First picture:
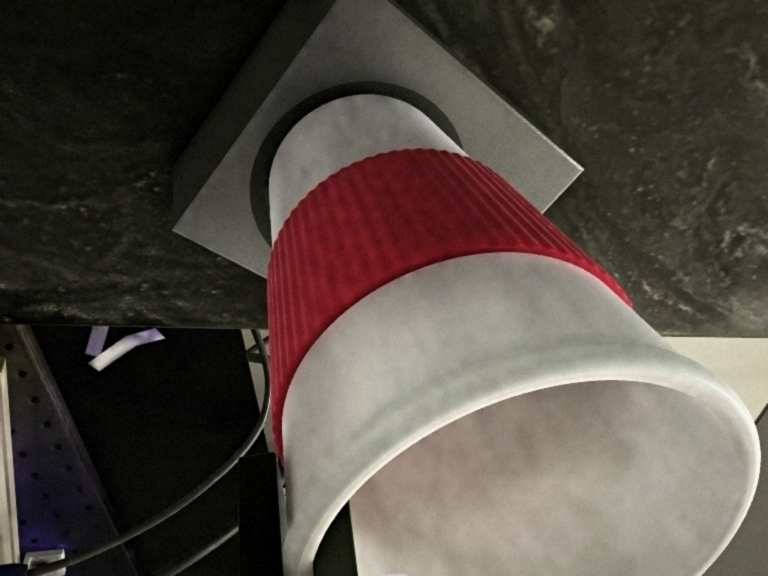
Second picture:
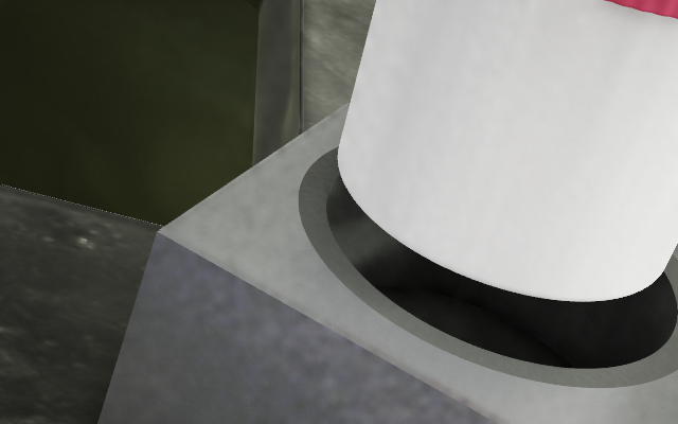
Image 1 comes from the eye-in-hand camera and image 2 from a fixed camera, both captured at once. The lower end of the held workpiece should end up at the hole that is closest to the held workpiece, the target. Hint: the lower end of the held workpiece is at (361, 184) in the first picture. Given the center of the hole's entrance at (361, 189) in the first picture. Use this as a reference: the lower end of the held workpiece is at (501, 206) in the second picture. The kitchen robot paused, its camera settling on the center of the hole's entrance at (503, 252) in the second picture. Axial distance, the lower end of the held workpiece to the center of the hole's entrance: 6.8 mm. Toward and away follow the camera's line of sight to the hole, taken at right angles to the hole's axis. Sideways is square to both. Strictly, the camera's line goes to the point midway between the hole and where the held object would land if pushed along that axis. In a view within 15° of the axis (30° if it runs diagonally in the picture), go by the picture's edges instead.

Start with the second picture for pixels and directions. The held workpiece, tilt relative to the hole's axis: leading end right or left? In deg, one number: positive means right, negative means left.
1
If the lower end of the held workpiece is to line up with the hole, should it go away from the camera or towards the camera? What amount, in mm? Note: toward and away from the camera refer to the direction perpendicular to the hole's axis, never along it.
towards, 5 mm
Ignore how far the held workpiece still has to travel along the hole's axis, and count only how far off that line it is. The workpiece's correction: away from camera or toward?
Toward the camera.
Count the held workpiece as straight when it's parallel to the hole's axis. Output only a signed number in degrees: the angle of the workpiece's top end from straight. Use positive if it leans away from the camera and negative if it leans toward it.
2
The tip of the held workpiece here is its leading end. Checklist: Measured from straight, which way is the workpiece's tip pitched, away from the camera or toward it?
The tip is pitched 2° toward the camera.
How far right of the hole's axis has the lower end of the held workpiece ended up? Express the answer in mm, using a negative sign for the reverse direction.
-4
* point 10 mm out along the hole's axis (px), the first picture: (366, 202)
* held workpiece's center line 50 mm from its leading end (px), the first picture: (392, 252)
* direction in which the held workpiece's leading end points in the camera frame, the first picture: [-0.22, -0.54, 0.81]
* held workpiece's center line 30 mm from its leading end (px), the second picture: (550, 74)
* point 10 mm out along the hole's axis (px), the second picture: (520, 211)
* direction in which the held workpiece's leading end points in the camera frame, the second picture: [-0.28, 0.84, 0.47]
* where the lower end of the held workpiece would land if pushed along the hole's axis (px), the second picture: (489, 234)
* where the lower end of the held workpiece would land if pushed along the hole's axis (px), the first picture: (357, 176)
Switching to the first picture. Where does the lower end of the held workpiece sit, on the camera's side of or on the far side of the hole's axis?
camera's side
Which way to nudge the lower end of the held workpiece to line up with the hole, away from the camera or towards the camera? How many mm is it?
away, 6 mm
